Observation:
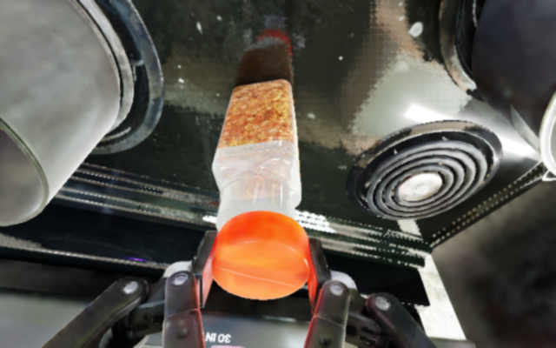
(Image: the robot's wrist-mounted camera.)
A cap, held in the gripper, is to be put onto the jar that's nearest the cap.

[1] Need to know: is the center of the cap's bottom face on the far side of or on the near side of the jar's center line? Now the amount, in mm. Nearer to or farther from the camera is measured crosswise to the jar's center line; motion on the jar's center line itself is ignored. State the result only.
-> 4.4 mm to the far side

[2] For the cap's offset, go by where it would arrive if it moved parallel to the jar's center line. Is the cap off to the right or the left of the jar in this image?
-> The right

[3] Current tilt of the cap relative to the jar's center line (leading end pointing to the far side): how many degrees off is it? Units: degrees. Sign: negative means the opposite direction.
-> 10

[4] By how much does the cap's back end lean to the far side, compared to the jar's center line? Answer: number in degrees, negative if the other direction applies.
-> -10

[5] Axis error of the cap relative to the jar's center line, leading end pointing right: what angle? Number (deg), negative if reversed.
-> 1

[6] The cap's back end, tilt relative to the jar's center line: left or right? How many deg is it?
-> 1 deg left
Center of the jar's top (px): [255, 227]
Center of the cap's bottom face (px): [263, 242]
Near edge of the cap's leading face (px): [265, 209]
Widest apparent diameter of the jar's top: 80 px
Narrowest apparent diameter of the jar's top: 44 px
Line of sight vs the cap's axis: 51 deg
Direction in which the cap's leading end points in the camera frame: [0.01, -0.58, 0.82]
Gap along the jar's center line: 7.8 mm
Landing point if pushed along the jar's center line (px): [263, 231]
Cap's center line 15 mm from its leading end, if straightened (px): [261, 265]
